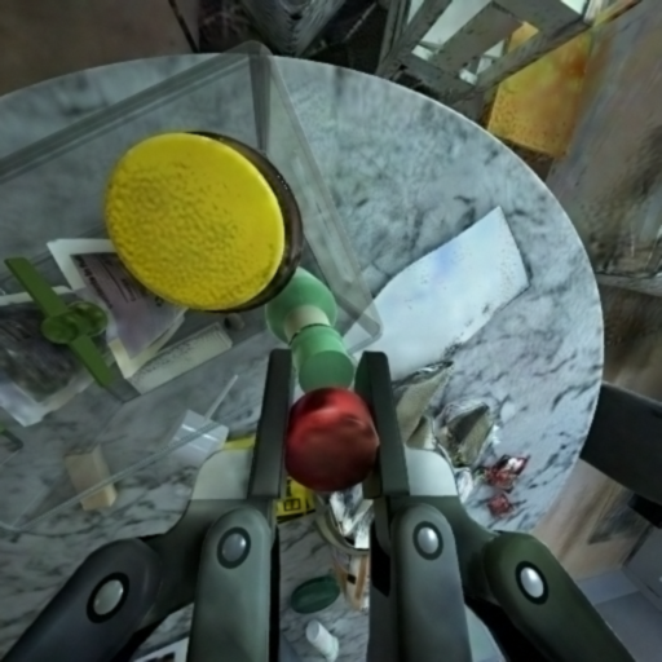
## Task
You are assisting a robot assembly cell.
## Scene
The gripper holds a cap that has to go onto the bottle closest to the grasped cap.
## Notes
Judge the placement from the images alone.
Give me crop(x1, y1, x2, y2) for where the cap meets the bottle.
crop(220, 300, 410, 490)
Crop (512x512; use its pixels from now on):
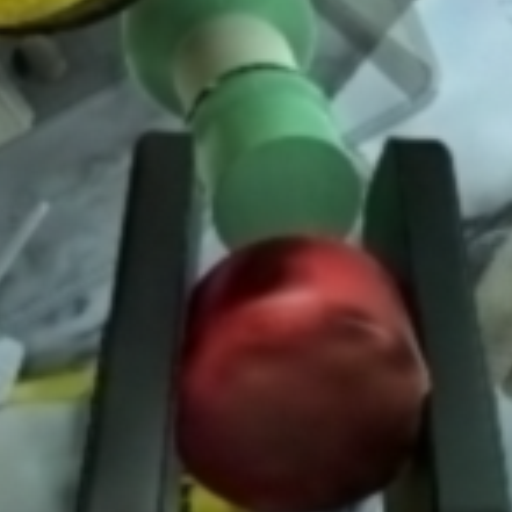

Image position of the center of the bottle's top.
x=289, y=205

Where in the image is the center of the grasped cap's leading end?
x=294, y=328

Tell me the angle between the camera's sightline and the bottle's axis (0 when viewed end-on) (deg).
32

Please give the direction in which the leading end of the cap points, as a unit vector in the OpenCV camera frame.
[-0.04, -0.35, 0.94]

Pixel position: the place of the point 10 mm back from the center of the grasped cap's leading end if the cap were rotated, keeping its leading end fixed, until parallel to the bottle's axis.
x=317, y=399

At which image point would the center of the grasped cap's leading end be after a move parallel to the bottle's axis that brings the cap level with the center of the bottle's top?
x=255, y=210

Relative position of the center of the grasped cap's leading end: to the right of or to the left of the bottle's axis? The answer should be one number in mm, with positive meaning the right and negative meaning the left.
-4.7

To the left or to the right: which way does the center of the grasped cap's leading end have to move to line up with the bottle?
Right

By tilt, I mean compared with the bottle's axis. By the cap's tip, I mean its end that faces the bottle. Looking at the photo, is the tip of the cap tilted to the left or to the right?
To the right.

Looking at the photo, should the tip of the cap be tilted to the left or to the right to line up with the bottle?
To the left.

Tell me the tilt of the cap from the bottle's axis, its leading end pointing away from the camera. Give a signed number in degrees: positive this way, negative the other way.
3
